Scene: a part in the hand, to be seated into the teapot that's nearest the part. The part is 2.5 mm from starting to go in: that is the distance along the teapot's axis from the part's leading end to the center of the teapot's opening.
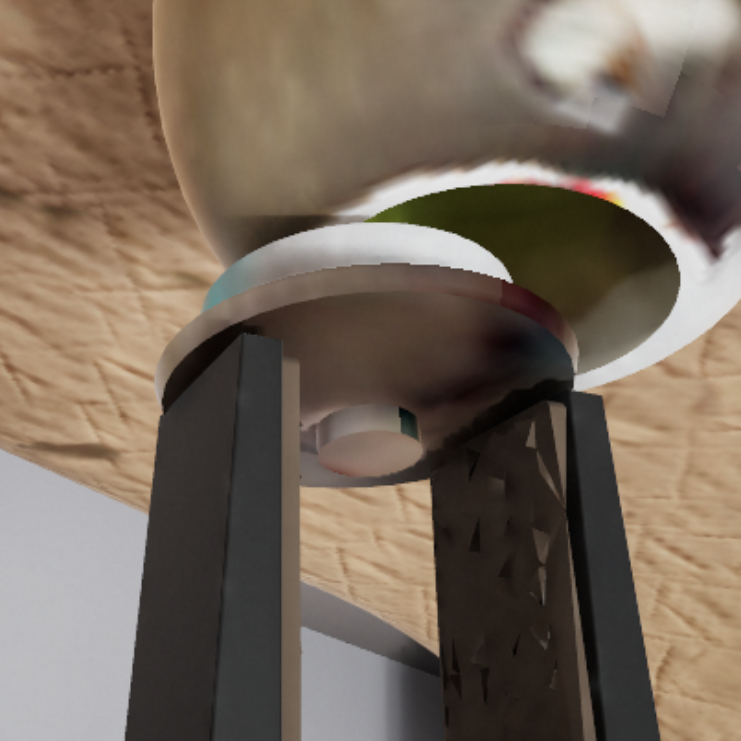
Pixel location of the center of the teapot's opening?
(492, 297)
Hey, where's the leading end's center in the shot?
(355, 315)
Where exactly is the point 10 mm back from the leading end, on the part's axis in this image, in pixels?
(363, 392)
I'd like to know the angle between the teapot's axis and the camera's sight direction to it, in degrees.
55
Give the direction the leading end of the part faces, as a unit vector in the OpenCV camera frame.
[0.00, -0.83, 0.56]
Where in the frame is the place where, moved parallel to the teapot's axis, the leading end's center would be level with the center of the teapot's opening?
(356, 297)
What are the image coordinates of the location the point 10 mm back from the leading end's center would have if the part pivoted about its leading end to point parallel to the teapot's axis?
(354, 390)
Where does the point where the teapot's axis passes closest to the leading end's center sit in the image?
(493, 315)
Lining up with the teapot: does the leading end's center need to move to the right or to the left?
right
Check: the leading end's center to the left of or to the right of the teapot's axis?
left
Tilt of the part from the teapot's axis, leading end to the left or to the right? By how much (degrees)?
6 deg left
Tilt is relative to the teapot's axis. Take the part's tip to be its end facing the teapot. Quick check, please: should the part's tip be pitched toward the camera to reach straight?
No
